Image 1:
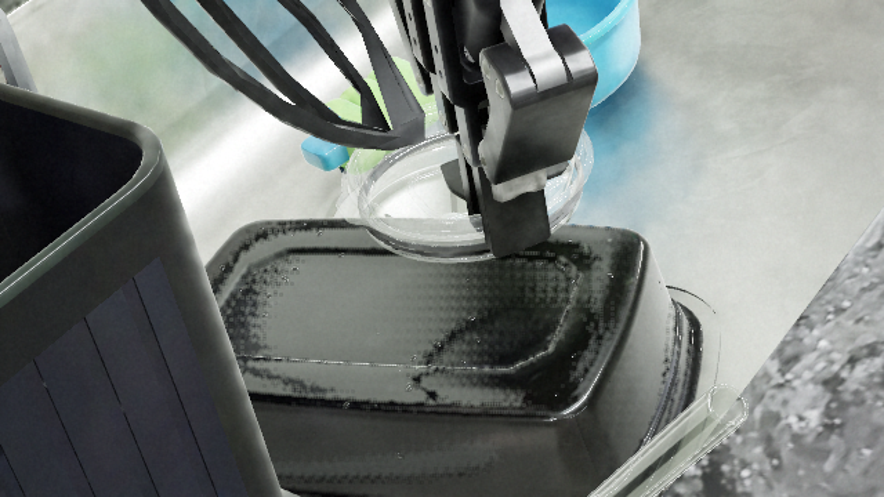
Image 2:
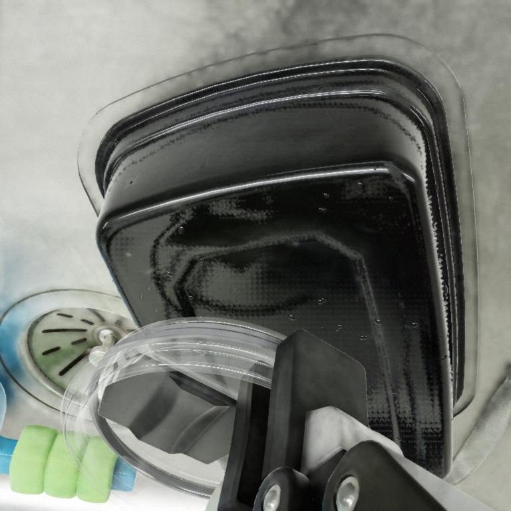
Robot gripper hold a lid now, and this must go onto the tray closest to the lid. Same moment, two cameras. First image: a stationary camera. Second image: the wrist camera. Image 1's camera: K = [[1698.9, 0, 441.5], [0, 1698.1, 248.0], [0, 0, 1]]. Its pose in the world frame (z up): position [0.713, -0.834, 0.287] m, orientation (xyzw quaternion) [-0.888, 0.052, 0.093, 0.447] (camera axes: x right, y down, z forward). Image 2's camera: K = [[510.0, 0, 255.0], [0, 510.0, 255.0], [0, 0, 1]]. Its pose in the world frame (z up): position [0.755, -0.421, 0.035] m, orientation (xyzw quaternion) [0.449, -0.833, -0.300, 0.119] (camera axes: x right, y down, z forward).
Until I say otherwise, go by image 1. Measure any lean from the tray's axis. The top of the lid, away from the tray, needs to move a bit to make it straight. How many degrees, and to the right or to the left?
4° to the left

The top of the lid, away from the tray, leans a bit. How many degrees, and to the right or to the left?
4° to the right
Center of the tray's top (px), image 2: (303, 381)
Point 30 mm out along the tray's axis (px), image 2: (303, 449)

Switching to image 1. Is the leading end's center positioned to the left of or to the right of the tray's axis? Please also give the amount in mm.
Right, 39 mm

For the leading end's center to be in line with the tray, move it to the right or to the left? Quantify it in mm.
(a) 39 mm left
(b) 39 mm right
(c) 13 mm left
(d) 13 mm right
a
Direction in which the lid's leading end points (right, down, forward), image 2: [0.14, -0.58, 0.80]
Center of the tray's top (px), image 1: (390, 305)
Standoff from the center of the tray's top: 37 mm
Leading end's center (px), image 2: (224, 412)
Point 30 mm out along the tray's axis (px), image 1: (371, 241)
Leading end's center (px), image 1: (472, 198)
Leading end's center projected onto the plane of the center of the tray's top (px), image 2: (236, 325)
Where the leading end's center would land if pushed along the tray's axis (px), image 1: (492, 279)
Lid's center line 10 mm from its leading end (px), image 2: (217, 441)
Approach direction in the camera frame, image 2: [0.07, -0.61, 0.79]

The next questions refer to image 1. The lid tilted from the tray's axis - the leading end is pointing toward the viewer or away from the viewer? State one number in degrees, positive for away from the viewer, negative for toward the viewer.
-2

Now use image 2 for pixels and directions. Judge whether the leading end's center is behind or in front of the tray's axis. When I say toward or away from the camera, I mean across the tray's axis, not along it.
In front

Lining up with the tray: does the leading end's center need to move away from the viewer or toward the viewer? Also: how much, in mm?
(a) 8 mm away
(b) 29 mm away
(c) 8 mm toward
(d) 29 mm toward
b
